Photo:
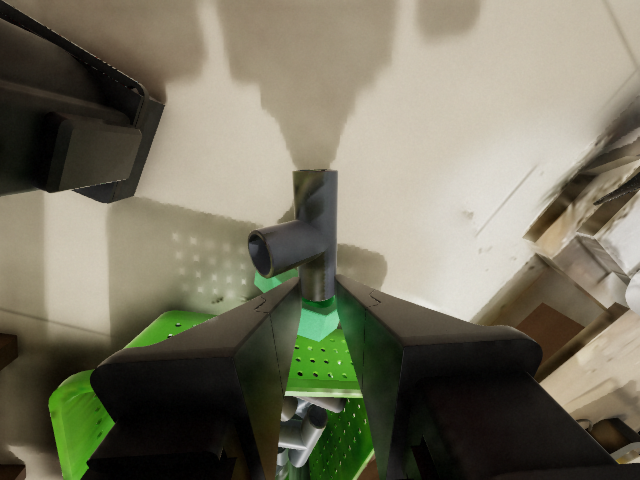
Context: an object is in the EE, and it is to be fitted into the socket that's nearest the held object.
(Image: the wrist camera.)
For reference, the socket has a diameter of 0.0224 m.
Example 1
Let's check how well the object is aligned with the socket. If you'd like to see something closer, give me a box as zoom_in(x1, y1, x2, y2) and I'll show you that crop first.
zoom_in(210, 150, 450, 390)
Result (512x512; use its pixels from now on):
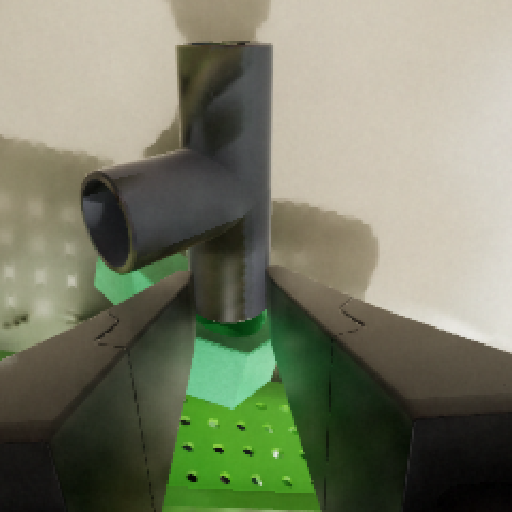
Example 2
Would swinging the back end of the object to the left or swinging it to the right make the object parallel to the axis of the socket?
right
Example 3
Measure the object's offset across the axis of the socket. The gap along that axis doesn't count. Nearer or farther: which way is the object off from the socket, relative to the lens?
Nearer
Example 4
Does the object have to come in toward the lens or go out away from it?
out
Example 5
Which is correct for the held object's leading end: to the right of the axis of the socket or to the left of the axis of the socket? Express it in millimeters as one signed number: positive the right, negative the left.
-0.3
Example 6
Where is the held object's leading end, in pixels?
(229, 299)
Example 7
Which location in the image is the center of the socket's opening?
(227, 311)
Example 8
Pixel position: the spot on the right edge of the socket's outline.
(264, 321)
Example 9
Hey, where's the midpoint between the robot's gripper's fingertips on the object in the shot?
(233, 280)
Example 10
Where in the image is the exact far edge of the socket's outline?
(232, 290)
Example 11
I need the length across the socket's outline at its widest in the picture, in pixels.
76 px
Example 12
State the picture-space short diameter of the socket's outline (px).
45 px
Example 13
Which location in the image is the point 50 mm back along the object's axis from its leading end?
(225, 112)
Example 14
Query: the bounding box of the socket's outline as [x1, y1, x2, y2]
[190, 288, 264, 336]
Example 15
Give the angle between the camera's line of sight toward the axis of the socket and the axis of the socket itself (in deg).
55°
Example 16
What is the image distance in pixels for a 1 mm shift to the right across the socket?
3.4
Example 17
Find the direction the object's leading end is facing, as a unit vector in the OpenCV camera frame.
[0.02, 0.94, 0.35]
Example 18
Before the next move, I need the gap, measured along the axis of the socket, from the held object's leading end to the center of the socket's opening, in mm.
10.8 mm
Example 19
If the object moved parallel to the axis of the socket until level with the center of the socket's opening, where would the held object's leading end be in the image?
(221, 331)
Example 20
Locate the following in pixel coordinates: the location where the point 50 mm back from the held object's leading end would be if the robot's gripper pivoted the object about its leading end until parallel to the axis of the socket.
(277, 117)
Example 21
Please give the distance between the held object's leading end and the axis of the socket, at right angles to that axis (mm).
10.1 mm
